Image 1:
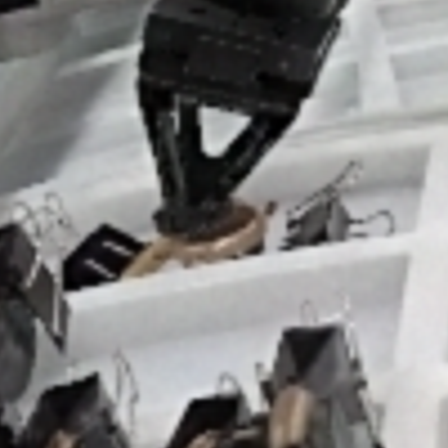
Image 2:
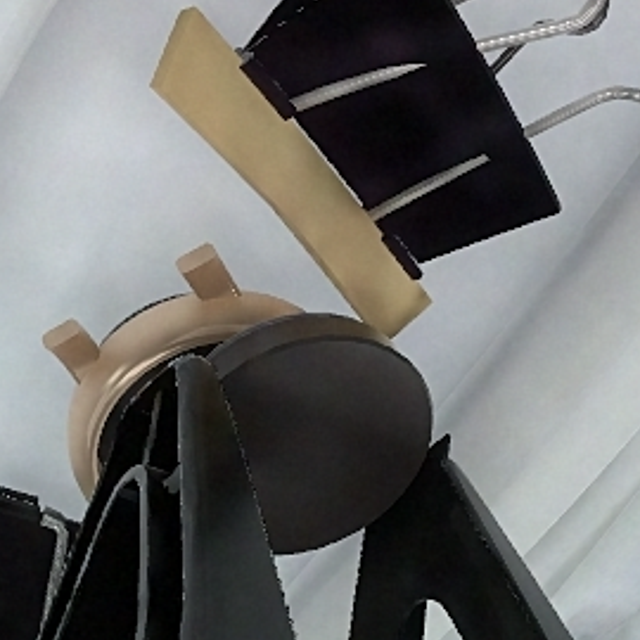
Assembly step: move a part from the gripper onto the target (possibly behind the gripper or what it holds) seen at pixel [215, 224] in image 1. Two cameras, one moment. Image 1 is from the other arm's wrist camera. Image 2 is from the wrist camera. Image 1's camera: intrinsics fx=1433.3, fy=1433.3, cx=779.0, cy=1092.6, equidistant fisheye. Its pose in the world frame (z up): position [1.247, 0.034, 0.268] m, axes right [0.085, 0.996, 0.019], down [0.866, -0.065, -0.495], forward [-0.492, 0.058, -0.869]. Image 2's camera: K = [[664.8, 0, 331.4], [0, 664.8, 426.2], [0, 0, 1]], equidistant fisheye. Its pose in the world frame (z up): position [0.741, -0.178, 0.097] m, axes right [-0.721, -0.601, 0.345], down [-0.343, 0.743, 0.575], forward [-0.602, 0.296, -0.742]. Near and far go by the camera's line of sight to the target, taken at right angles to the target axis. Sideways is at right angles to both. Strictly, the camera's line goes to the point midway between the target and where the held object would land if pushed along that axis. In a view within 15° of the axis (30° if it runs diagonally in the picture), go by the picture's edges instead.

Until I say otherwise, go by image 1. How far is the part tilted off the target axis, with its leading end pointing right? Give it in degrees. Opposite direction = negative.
0
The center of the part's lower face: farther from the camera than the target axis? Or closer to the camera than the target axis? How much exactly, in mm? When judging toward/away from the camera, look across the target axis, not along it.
7.2 mm farther
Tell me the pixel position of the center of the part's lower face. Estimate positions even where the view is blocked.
(196, 219)
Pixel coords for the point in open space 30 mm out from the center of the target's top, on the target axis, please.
(200, 161)
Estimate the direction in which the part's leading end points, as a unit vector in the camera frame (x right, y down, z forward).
[-0.02, 0.50, 0.87]
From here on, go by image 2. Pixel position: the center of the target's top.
(225, 454)
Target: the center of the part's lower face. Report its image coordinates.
(293, 427)
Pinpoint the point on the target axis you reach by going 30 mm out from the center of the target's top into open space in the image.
(293, 630)
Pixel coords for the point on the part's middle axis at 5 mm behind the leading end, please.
(305, 450)
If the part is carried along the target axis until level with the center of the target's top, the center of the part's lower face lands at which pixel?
(289, 419)
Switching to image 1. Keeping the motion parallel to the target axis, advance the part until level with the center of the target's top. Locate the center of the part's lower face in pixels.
(197, 223)
